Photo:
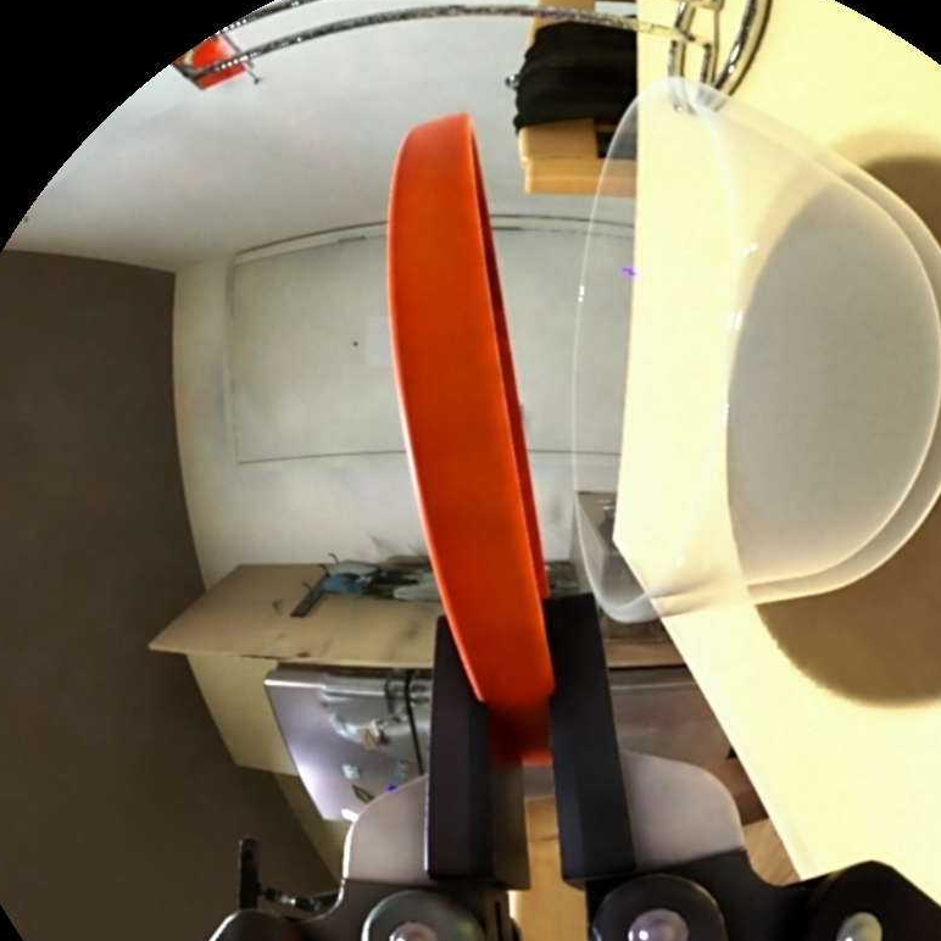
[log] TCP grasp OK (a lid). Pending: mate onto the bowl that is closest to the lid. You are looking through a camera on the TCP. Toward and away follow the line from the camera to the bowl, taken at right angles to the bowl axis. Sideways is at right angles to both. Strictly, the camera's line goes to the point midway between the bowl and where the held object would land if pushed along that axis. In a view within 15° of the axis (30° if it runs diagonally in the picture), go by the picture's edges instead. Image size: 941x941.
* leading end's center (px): [522, 436]
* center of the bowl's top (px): [610, 344]
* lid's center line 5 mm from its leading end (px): [503, 439]
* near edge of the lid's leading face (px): [528, 541]
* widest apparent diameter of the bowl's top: 548 px
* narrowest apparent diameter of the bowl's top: 161 px
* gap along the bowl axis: 23.4 mm
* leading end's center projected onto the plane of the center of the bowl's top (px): [610, 440]
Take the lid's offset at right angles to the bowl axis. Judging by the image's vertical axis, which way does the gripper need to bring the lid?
Up
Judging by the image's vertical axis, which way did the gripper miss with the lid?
Down
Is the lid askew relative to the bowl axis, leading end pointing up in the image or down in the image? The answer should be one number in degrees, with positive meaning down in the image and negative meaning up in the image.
-11
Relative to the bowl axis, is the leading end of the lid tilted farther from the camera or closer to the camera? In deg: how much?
1 degree closer
